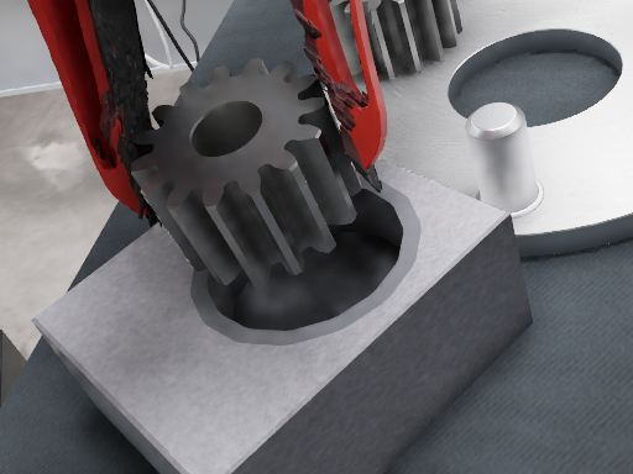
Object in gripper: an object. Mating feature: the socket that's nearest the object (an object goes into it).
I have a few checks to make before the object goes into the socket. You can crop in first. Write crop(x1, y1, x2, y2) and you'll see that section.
crop(110, 94, 490, 474)
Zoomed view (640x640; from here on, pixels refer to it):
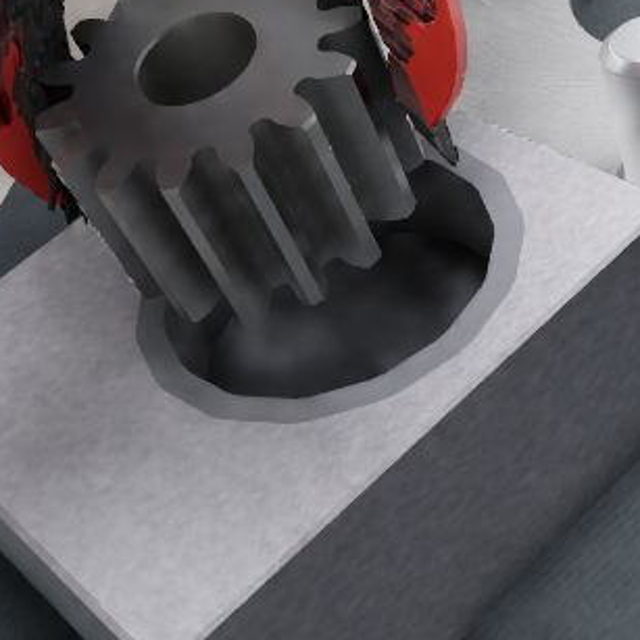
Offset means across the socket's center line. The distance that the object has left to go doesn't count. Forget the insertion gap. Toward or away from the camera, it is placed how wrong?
Too far away from the camera
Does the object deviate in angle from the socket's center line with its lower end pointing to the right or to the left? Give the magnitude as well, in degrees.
Right, 3°
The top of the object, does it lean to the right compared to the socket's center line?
No
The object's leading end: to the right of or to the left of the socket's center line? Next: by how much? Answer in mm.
Left, 2.9 mm
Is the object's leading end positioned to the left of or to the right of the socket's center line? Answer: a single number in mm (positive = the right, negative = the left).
-2.9
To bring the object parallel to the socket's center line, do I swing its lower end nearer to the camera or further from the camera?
Nearer
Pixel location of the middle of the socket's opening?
[325, 266]
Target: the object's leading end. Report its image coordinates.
[269, 195]
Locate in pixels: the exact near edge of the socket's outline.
[375, 378]
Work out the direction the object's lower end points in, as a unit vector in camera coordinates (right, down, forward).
[0.31, 0.62, 0.73]
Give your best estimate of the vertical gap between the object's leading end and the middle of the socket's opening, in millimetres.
6.3 mm
